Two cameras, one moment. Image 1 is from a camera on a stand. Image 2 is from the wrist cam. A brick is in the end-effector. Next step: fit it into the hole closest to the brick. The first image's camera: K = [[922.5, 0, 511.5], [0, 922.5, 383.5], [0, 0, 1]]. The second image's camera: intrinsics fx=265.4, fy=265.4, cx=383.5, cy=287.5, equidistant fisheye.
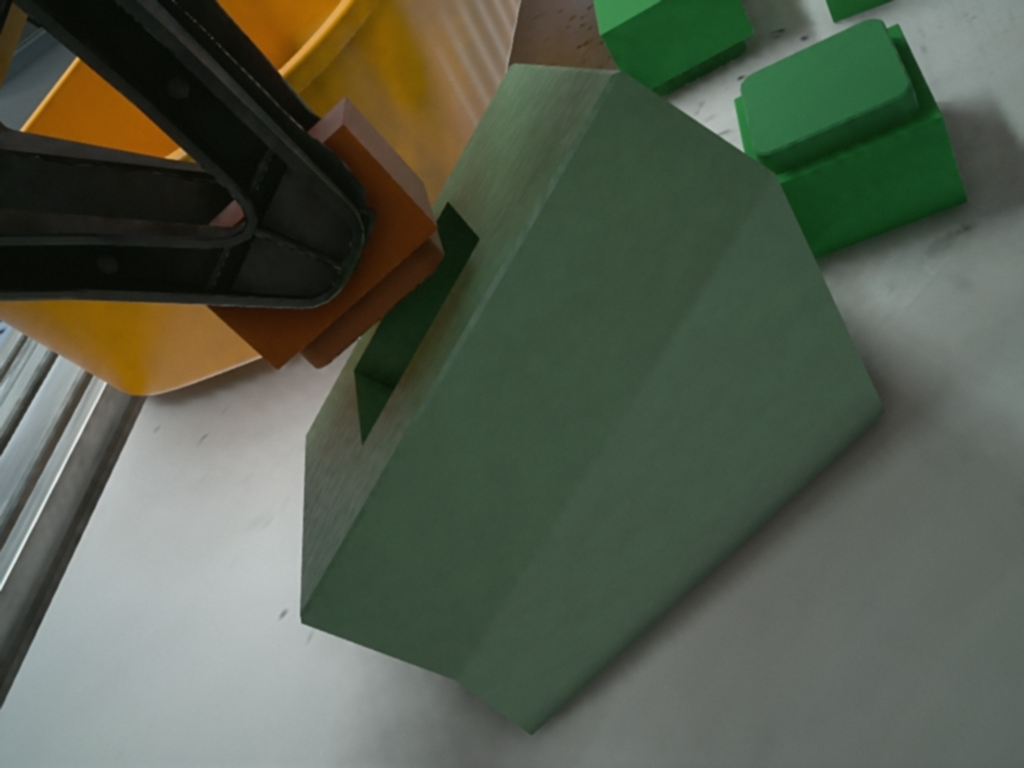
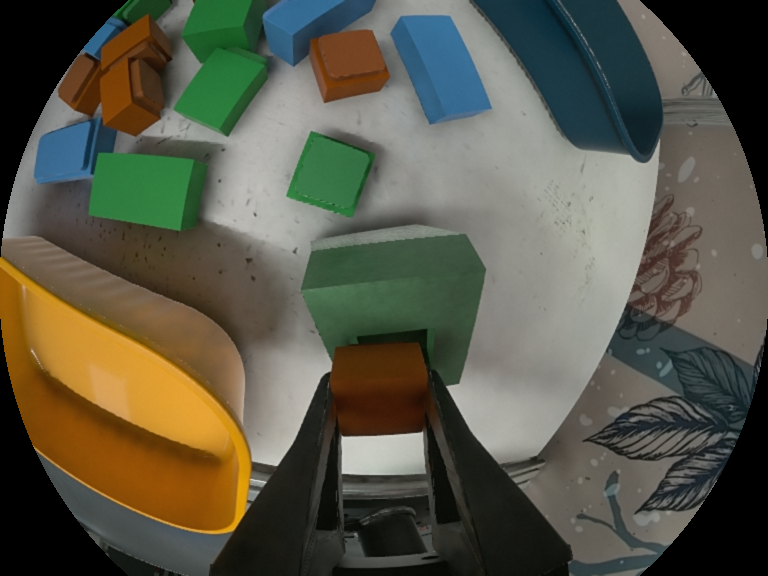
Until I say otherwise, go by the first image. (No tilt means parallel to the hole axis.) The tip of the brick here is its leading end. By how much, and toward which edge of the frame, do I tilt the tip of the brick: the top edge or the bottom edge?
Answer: 18° toward the top edge
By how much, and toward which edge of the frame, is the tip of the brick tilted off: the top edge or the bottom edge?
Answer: 18° toward the bottom edge
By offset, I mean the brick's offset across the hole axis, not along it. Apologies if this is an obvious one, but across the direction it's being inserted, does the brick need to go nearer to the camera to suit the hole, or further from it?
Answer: nearer
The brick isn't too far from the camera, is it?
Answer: Yes, it is.
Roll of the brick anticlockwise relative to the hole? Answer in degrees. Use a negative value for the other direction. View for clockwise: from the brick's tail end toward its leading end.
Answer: -5
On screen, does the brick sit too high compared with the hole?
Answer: Yes
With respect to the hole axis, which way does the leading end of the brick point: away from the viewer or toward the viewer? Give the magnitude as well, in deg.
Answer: away, 5 deg
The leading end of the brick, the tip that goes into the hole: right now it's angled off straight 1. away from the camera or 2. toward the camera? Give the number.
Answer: 1
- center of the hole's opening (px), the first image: (408, 313)
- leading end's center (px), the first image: (379, 292)
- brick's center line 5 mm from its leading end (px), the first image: (357, 270)
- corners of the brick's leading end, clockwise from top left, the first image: (322, 317), (434, 217), (447, 261), (315, 376)
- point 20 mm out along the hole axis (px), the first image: (290, 252)
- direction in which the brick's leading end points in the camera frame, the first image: [0.63, 0.66, 0.40]
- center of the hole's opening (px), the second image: (394, 356)
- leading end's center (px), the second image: (378, 367)
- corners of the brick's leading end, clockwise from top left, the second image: (343, 343), (410, 340), (409, 387), (350, 390)
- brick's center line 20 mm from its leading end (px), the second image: (380, 402)
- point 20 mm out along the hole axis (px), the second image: (398, 398)
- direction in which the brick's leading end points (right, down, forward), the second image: [-0.05, -0.39, 0.92]
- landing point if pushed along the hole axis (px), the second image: (378, 359)
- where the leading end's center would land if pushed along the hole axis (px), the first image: (403, 304)
